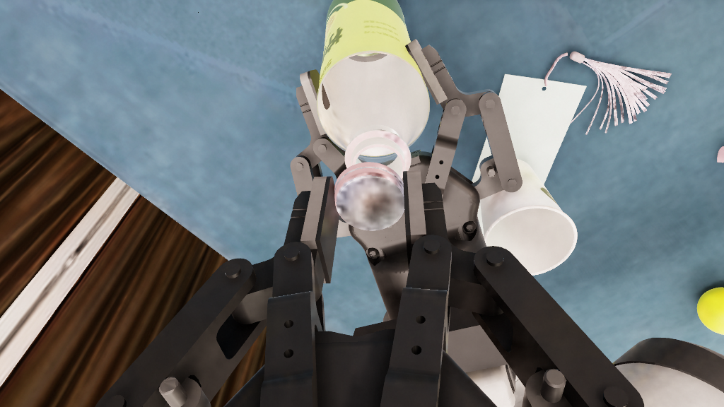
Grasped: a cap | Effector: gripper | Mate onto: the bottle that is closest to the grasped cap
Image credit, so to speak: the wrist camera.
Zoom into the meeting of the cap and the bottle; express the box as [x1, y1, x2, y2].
[340, 110, 500, 270]
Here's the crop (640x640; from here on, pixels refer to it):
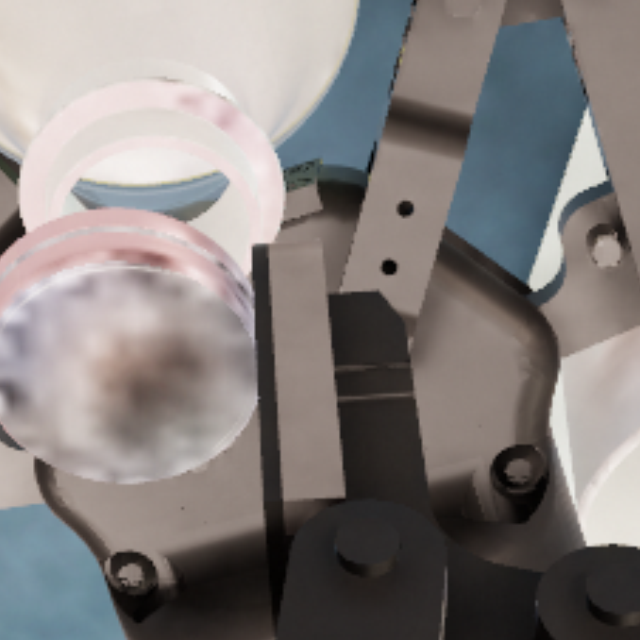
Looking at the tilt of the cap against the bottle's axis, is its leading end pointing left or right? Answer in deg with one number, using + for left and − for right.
-1
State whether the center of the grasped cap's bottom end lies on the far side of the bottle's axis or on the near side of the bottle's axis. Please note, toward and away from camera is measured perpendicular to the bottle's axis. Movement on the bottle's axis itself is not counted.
near side
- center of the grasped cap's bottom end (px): [119, 327]
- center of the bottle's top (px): [154, 232]
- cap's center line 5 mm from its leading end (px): [116, 357]
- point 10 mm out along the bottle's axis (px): [152, 279]
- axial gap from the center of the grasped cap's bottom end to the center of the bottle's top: 29.8 mm
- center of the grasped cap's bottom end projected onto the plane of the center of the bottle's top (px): [127, 177]
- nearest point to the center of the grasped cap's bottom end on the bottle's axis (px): [149, 386]
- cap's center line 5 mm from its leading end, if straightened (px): [117, 356]
